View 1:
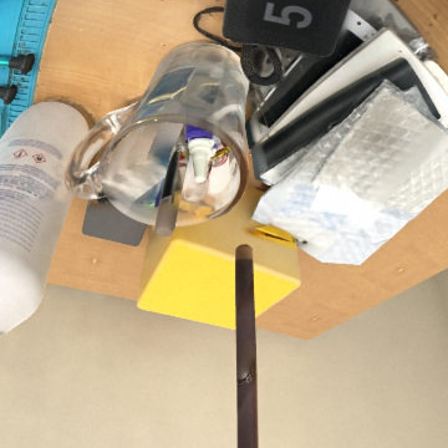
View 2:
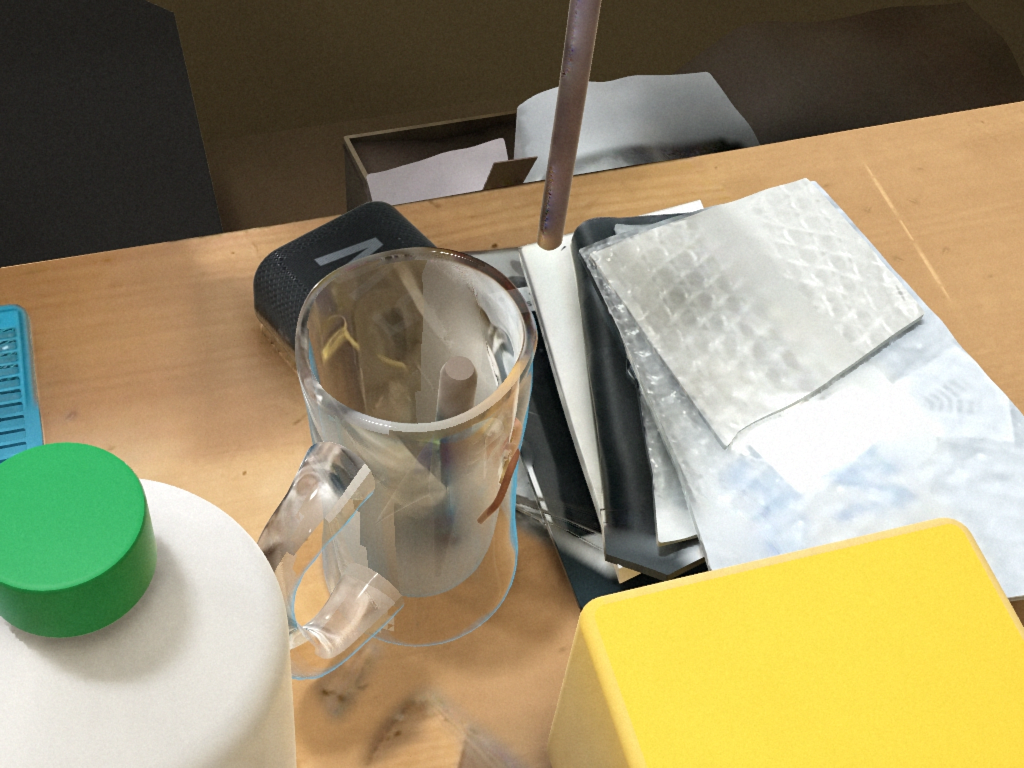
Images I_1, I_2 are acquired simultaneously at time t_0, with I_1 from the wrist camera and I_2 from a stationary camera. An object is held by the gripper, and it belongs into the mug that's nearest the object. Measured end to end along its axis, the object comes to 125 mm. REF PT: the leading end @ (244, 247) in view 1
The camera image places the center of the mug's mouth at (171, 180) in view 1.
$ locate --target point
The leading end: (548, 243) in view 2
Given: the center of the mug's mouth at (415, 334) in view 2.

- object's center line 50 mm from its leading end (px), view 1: (245, 350)
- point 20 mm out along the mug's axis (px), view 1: (165, 207)
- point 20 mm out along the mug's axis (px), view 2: (416, 290)
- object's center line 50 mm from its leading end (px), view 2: (568, 110)
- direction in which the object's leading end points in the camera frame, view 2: [-0.07, 0.58, 0.81]
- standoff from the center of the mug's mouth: 29.3 mm
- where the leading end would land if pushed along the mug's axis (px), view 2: (539, 309)
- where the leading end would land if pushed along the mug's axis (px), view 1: (242, 204)
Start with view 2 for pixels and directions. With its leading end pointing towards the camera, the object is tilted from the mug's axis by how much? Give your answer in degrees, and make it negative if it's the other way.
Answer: -0.9
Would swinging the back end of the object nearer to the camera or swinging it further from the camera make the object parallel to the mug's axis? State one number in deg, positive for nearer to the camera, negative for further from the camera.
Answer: -0.9
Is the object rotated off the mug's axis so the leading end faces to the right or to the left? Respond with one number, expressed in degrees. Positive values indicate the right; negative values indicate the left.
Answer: -0.3
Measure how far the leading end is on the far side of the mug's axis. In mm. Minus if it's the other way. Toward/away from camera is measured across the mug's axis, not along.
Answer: 13.5
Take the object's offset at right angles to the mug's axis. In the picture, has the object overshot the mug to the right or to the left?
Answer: It has overshot to the right.
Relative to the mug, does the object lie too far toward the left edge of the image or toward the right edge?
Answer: It lies too far toward the right edge.
